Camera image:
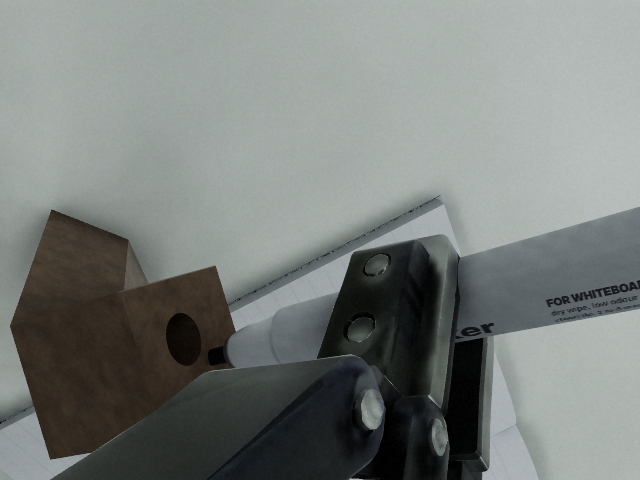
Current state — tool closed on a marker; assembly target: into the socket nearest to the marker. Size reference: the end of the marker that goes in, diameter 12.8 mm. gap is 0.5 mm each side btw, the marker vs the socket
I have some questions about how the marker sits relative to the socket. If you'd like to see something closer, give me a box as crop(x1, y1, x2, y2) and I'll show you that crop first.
crop(130, 230, 370, 470)
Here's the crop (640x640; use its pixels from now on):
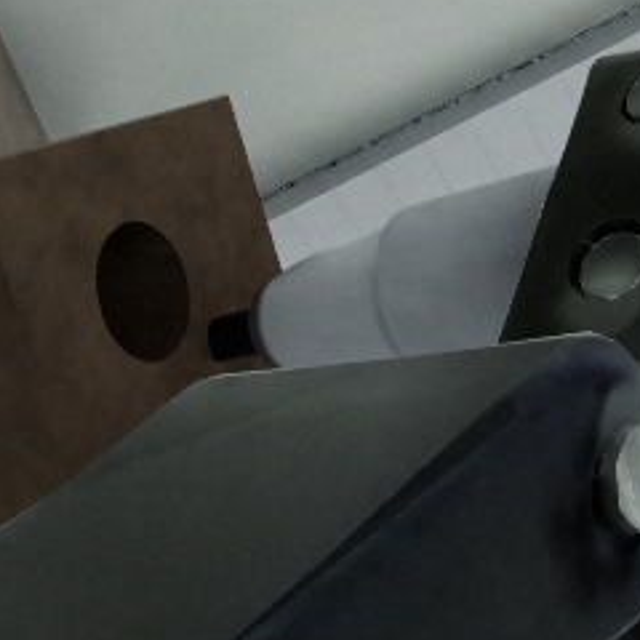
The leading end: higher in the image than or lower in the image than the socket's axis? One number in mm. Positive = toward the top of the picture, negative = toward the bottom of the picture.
-6.4
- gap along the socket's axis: 0.9 mm
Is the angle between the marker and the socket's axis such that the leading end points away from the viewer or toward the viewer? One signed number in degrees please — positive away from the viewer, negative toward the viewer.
6
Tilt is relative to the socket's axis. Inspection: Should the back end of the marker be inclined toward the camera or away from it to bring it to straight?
The back end should be inclined 6° away from the camera.
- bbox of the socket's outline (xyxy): [96, 221, 189, 362]
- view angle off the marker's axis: 47 deg
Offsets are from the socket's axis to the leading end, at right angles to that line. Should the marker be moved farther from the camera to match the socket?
No
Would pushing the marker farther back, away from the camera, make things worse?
Yes
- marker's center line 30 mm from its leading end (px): (453, 285)
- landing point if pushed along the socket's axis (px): (204, 343)
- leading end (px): (211, 341)
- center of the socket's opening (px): (144, 290)
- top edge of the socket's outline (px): (130, 221)
